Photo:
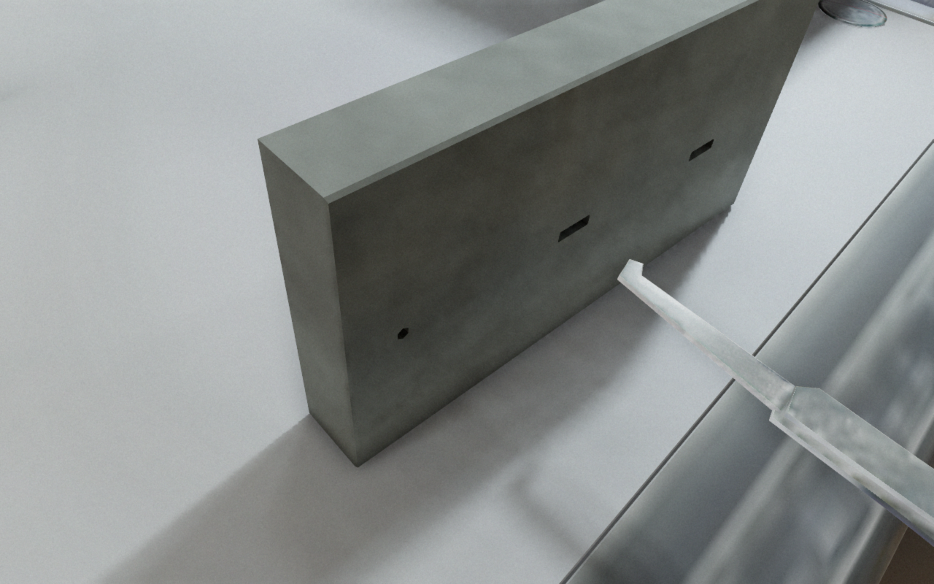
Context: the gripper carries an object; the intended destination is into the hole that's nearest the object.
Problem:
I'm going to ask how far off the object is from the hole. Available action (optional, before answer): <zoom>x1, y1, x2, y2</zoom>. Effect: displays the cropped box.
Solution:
<zoom>480, 180, 760, 460</zoom>
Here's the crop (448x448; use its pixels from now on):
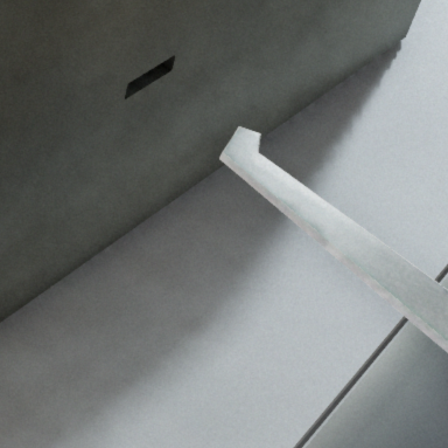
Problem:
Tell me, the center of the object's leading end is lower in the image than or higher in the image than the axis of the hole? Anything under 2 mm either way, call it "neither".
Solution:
neither
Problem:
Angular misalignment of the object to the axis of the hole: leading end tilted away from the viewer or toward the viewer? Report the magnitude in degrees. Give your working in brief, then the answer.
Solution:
Leading end at [226, 137]
20 mm back along its center line: [371, 244]
If it were straight, that would be at [371, 241]
The difference has a component of 2.3 px away from the viewer
At about 2.1 px/mm, that's 2.3 / 2.1 = 1.1 mm
Its tail end leans asin(1.1 / 20) = 3° that way, so its leading end points toward the viewer
Answer: Toward, 3 degrees
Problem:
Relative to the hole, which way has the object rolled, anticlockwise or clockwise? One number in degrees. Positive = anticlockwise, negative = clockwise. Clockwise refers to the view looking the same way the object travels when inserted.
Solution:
-1
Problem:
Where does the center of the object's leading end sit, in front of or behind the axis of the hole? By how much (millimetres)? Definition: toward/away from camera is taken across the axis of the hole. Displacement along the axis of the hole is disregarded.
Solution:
Behind, 3.1 mm
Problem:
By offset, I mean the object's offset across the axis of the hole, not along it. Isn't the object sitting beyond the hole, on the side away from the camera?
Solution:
Yes
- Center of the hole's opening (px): [150, 76]
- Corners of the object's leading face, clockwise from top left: [211, 145], [242, 122], [240, 129], [209, 152]
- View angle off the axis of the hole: 65 degrees
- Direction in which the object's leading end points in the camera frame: [-0.68, -0.59, 0.44]
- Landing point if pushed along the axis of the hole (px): [156, 87]
